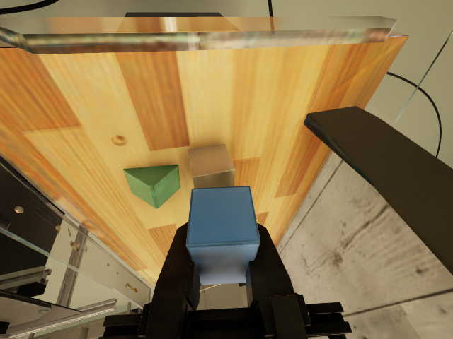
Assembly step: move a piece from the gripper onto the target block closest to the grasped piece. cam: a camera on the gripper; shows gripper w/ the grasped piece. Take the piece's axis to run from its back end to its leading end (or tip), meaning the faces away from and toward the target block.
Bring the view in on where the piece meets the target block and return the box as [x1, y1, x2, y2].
[120, 130, 290, 300]
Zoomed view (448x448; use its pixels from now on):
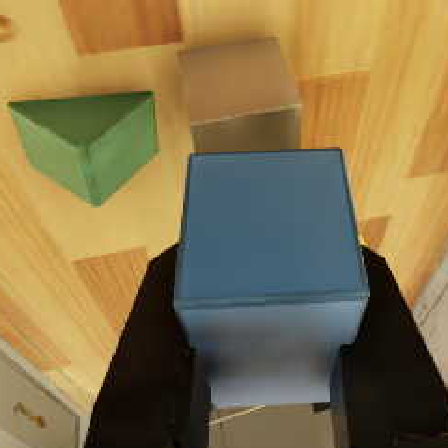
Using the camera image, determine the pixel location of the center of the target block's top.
[249, 151]
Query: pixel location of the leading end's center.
[268, 230]
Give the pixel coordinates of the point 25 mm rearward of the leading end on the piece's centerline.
[273, 346]
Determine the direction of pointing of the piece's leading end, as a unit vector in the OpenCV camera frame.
[-0.05, -0.72, 0.69]
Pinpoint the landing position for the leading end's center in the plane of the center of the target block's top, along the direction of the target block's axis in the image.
[245, 142]
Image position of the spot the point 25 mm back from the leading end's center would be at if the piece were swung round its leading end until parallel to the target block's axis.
[298, 343]
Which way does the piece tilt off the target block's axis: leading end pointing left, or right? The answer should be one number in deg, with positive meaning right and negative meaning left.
11
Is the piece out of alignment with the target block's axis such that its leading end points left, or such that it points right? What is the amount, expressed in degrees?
Right, 11°
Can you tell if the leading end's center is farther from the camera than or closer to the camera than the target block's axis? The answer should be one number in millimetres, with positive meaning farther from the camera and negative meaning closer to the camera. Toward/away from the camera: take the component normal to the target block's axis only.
-4.4
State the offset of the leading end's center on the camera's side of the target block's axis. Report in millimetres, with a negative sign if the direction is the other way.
4.4
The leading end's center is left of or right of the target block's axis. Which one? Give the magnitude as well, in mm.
Left, 0.6 mm
